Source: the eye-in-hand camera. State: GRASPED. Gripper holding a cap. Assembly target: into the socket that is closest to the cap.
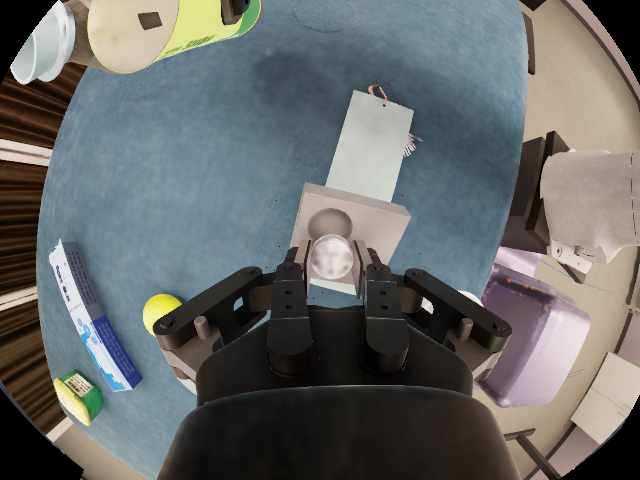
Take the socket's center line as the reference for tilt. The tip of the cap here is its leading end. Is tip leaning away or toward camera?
away
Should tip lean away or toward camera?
toward
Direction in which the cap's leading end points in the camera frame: [0.03, -0.25, 0.97]
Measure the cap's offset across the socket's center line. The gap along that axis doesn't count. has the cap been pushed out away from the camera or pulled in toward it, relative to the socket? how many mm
pushed out away from the camera, 14 mm
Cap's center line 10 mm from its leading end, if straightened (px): (332, 264)
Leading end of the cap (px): (331, 254)
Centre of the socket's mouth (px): (330, 228)
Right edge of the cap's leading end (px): (352, 252)
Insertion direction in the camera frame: [-0.03, -0.58, 0.81]
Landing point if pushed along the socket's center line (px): (330, 245)
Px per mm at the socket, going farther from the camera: 1.3
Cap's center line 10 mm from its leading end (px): (332, 259)
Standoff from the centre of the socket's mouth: 10 mm
